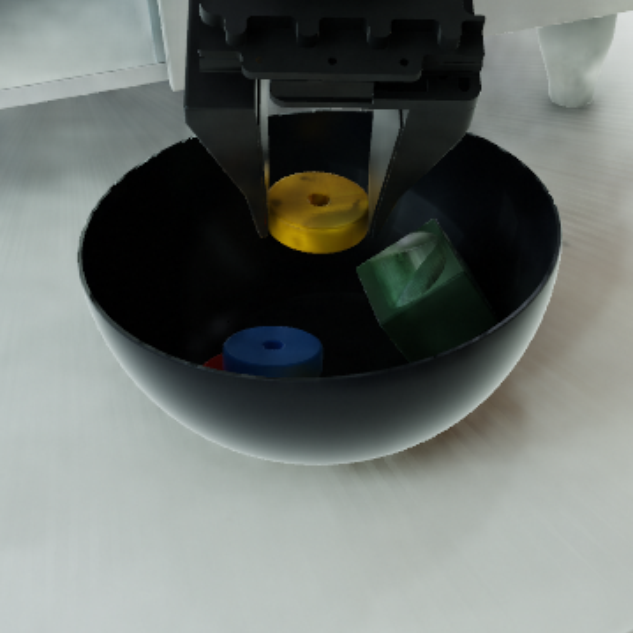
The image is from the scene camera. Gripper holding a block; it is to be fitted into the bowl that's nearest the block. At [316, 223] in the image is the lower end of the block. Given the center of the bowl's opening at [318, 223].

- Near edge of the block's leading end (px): [318, 255]
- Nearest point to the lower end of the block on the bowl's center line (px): [317, 210]
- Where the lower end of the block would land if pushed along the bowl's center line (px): [317, 236]
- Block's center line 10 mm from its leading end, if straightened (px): [315, 199]
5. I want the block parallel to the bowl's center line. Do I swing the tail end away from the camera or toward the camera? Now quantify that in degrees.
Away, 3 degrees
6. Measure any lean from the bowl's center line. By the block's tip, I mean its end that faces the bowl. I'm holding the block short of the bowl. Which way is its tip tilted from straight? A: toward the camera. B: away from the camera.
B
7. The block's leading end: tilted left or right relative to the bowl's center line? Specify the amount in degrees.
Left, 7 degrees
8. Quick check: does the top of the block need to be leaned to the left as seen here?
Yes.
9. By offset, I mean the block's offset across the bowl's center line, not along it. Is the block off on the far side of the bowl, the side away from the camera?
No
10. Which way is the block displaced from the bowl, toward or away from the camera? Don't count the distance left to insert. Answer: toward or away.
toward
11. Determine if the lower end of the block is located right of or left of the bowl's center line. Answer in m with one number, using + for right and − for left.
-0.0006
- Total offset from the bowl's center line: 0.0083 m
